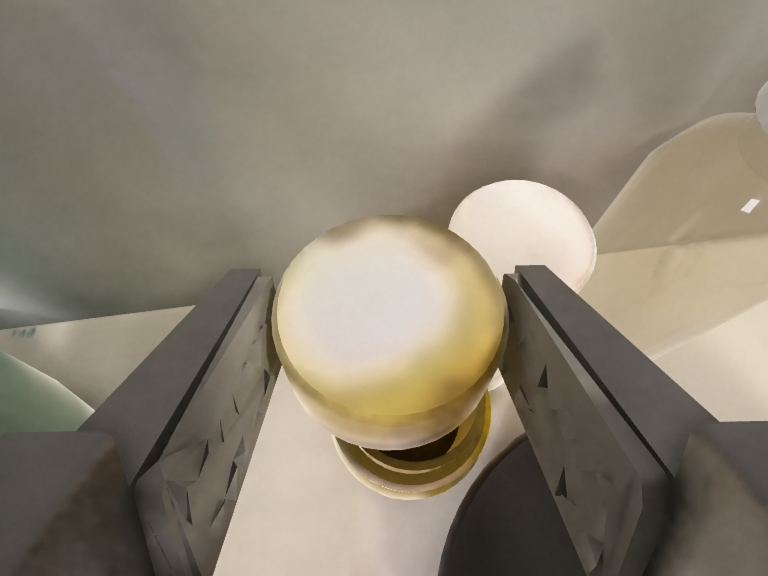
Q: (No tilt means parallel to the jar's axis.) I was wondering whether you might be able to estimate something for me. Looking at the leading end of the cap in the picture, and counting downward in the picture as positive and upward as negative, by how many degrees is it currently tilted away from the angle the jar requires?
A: +5.9°
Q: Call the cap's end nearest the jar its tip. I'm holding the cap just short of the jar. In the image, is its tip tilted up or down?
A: Down
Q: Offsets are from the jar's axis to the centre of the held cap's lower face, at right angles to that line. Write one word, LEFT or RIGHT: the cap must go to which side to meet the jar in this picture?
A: RIGHT
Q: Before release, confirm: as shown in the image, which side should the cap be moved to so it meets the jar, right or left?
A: Right
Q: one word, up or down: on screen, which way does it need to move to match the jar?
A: down
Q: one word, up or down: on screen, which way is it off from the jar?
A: up
